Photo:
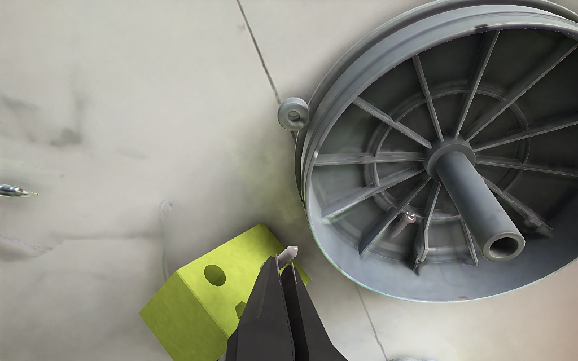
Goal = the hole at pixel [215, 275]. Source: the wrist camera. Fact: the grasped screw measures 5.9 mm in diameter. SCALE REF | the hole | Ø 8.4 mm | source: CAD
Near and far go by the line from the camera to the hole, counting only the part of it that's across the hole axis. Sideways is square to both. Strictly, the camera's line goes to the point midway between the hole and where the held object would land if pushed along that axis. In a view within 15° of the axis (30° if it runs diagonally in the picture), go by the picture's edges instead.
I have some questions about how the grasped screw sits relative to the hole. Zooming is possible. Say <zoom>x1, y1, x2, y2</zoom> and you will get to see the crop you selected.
<zoom>150, 161, 350, 361</zoom>
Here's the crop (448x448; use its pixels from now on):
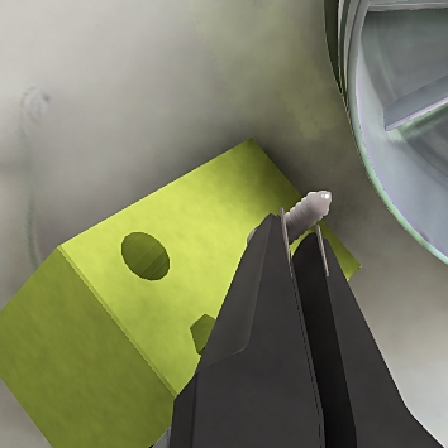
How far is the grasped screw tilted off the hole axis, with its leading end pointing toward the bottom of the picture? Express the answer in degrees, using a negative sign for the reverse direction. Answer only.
-1
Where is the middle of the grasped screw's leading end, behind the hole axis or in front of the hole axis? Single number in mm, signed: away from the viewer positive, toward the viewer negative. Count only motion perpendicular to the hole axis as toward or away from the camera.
-7.5
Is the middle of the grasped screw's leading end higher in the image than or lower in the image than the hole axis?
lower
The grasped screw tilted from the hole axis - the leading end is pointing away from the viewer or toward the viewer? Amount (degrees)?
away, 4°
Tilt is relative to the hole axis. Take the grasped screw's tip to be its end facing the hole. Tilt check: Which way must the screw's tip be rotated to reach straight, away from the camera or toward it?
The tip must be rotated 4° toward the camera.
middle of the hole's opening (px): (145, 255)
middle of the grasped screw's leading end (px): (261, 252)
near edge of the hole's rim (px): (130, 269)
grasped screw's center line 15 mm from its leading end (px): (329, 193)
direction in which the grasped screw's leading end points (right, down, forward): [-0.59, 0.61, 0.53]
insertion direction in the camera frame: [-0.61, 0.65, 0.46]
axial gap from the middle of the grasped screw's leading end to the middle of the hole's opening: 22.4 mm
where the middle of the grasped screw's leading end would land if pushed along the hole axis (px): (170, 337)
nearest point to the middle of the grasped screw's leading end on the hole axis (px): (228, 169)
